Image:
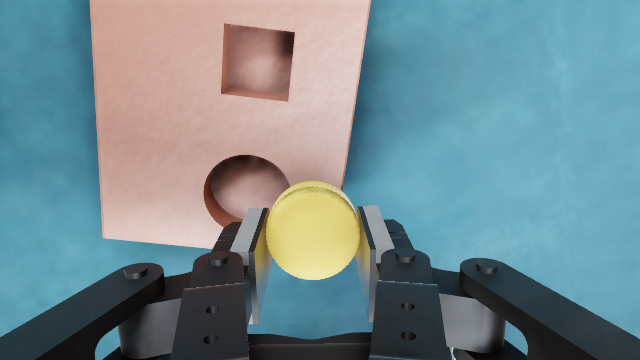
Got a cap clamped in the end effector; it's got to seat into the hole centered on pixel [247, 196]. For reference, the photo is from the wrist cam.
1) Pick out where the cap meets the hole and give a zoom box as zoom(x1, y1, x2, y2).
zoom(120, 0, 460, 340)
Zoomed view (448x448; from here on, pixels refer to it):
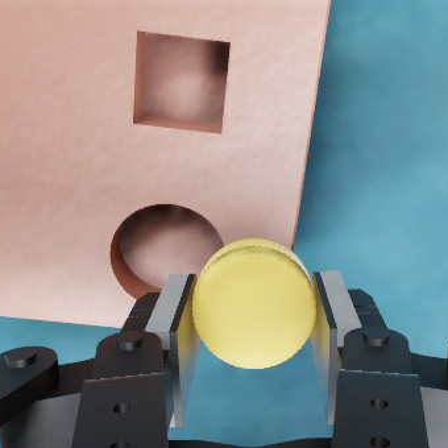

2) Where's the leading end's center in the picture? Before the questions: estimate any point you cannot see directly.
[254, 294]

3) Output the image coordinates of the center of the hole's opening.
[168, 258]

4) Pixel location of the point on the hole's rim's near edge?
[174, 204]

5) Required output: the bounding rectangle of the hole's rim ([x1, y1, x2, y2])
[109, 204, 225, 309]

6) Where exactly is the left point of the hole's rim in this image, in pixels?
[110, 250]

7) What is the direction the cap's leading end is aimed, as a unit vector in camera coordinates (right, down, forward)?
[-0.01, -0.07, 1.00]

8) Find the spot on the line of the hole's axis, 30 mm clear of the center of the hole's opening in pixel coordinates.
[151, 311]

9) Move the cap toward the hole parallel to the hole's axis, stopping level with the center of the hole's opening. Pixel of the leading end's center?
[254, 282]

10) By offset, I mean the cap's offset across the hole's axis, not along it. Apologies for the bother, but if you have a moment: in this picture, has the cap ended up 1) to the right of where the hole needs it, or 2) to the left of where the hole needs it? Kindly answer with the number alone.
1

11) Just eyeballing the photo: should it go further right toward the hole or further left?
It should go further left.

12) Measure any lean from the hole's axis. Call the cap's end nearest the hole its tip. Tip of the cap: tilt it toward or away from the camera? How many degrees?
Toward, 17°

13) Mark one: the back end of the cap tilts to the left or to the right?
left

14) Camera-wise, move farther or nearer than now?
Nearer

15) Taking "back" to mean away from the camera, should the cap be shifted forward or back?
forward
